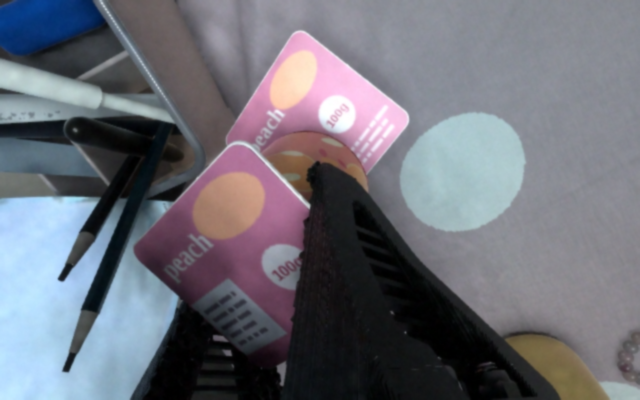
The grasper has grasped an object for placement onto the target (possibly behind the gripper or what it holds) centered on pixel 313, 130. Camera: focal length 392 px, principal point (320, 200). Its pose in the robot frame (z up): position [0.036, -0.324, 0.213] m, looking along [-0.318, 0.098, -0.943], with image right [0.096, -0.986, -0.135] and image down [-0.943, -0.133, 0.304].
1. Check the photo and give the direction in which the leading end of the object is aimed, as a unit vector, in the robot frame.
[0.20, -0.12, -0.97]
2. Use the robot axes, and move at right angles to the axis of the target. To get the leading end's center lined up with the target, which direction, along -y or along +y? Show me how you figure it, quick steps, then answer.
Move right ≈ -1.9 mm, along [0.10, -1.00, 0.00]
Move toward the bottom of the picture ≈ -20.6 mm, along [-1.00, -0.10, 0.00]
y: -1.9 × -1.0 + -20.6 × -0.1 = 4.0 mm
Final answer: +y
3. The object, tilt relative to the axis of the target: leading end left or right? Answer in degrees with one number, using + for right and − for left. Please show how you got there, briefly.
Leading end at (313, 182)
50 mm back along its center line: (270, 248)
If it were straight, that would be at (290, 224)
The difference has a component of 21.5 px left
At about 3.06 px/mm, that's 21.5 / 3.06 = 7.0 mm
Its back end leans asin(7.0 / 50) = 8° that way, so its leading end points right
Final answer: 8
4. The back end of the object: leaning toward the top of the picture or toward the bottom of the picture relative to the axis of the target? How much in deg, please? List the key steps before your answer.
Leading end at (313, 182)
50 mm back along its center line: (270, 248)
If it were straight, that would be at (290, 224)
The difference has a component of 27.5 px toward the bottom of the picture
At about 2.88 px/mm, that's 27.5 / 2.88 = 9.5 mm
Its back end leans asin(9.5 / 50) = 11° that way, so its leading end points toward the top of the picture
Final answer: 11° down
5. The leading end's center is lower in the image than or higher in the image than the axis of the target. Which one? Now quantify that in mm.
20.6 mm lower
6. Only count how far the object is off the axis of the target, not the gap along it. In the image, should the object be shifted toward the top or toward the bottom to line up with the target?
Toward the top
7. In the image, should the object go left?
Yes
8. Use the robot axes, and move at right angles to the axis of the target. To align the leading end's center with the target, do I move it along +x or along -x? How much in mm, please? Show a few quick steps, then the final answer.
Move right ≈ -1.9 mm, along [0.10, -1.00, 0.00]
Move toward the bottom of the picture ≈ -20.6 mm, along [-1.00, -0.10, 0.00]
x: -1.9 × 0.1 + -20.6 × -1.0 = 20.4 mm
Final answer: 20.4 mm +x
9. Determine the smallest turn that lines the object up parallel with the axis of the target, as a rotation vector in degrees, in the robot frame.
[7, 12, 0]
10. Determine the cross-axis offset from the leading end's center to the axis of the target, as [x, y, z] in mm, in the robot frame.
[20.3, 3.9, 0.0]
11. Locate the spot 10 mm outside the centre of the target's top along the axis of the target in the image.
(310, 133)
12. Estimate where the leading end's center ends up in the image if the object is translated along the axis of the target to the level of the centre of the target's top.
(317, 175)
